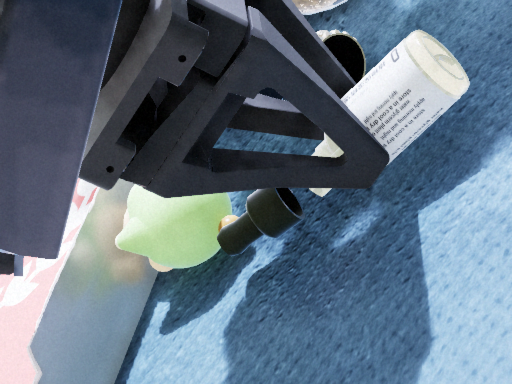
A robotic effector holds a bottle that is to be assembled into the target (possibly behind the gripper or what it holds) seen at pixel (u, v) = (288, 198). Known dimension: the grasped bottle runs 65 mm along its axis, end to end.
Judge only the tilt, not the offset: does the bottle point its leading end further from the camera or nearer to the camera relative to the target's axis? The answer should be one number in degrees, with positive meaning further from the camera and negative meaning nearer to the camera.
4
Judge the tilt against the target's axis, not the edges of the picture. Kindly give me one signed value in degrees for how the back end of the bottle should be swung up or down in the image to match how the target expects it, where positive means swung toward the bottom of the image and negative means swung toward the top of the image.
+6°
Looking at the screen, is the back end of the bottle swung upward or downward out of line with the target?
upward
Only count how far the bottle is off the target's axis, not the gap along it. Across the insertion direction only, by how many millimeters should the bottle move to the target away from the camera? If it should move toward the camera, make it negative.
+5.0 mm
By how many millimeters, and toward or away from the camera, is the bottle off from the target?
5.0 mm toward the camera.
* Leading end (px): [311, 181]
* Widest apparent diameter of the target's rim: 43 px
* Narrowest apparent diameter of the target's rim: 12 px
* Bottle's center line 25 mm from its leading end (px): [361, 134]
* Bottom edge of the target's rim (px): [301, 215]
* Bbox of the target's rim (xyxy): [274, 180, 302, 216]
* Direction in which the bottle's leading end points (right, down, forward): [-0.68, 0.65, 0.35]
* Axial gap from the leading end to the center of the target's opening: 11.5 mm
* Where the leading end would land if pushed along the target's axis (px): [285, 200]
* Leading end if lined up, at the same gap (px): [314, 179]
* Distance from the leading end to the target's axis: 5.0 mm
